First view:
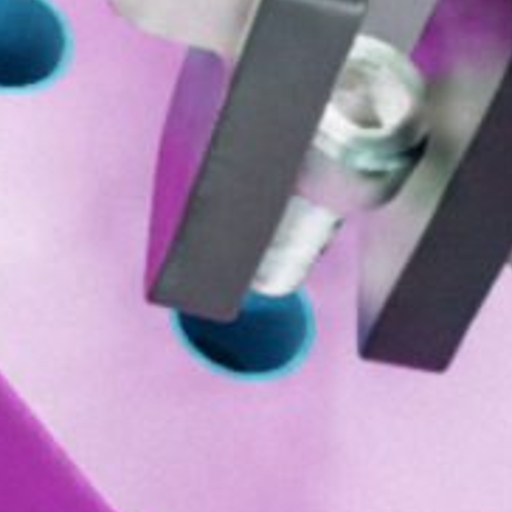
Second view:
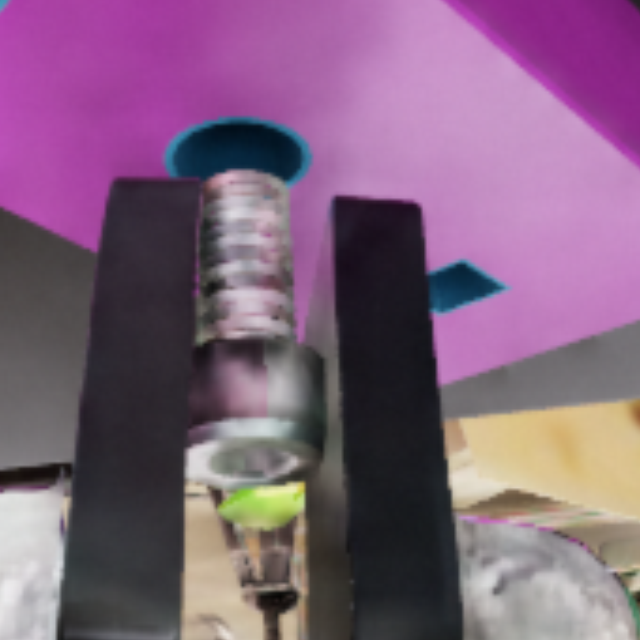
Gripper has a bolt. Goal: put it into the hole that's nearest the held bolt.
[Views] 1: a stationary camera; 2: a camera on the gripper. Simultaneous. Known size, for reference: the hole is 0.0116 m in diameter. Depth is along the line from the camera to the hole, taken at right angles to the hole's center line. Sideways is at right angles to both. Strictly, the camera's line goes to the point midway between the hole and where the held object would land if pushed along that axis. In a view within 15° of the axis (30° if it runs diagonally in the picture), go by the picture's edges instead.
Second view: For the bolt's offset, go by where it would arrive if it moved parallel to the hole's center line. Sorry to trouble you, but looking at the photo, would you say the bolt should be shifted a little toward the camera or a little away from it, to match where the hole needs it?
away

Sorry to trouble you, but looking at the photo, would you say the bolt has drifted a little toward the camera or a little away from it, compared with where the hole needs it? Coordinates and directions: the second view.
toward
